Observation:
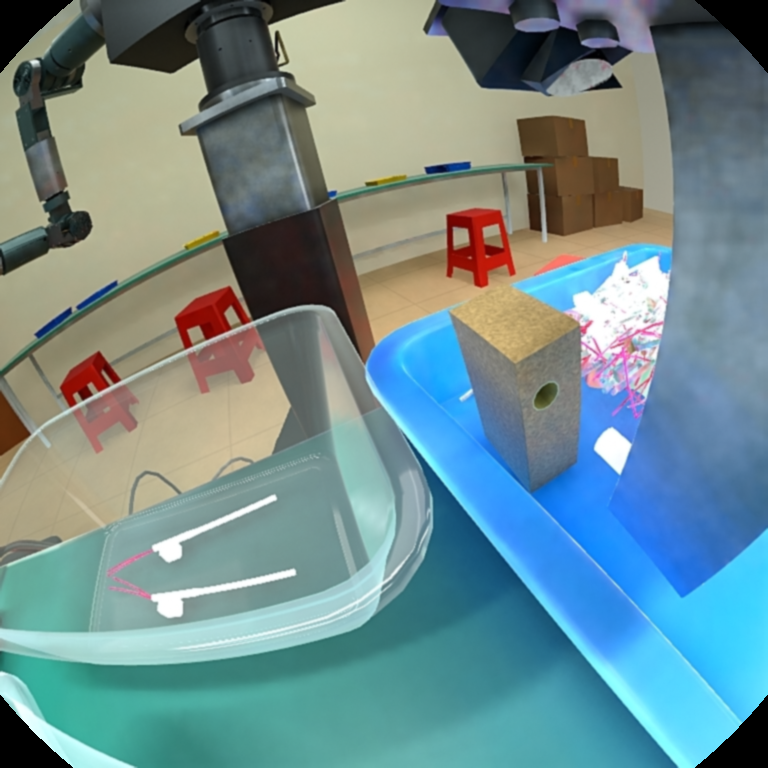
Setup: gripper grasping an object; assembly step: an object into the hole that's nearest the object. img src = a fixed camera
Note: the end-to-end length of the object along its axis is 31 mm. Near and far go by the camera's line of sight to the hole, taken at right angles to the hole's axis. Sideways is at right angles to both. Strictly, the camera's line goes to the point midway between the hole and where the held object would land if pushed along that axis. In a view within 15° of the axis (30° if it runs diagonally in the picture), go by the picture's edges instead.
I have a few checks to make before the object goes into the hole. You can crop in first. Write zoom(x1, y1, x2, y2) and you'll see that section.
zoom(470, 330, 640, 500)
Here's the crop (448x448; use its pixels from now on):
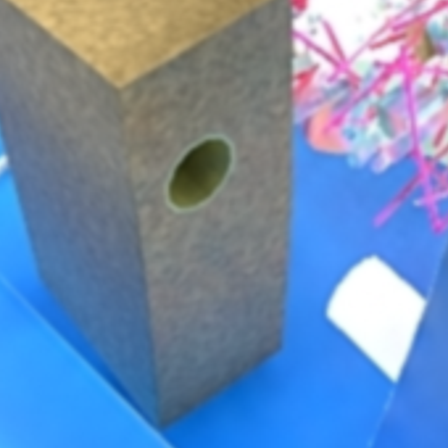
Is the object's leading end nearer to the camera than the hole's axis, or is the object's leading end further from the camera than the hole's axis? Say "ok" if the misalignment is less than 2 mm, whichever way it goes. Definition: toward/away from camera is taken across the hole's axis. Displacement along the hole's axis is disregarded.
Nearer
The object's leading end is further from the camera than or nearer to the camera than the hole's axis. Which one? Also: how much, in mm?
2.6 mm nearer
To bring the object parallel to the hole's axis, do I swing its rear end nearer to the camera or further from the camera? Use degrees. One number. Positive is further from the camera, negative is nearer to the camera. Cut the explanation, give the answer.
0
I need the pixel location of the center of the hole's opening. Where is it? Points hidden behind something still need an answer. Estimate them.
x=200, y=174
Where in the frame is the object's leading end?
x=354, y=289
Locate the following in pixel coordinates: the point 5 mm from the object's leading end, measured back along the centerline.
x=395, y=326
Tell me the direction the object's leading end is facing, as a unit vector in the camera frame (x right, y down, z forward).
[-0.30, -0.50, 0.81]
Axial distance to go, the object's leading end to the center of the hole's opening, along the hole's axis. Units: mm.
21.5 mm
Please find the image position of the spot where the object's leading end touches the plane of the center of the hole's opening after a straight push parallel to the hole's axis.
x=200, y=150
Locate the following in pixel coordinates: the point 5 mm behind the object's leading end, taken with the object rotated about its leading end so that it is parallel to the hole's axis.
x=394, y=327
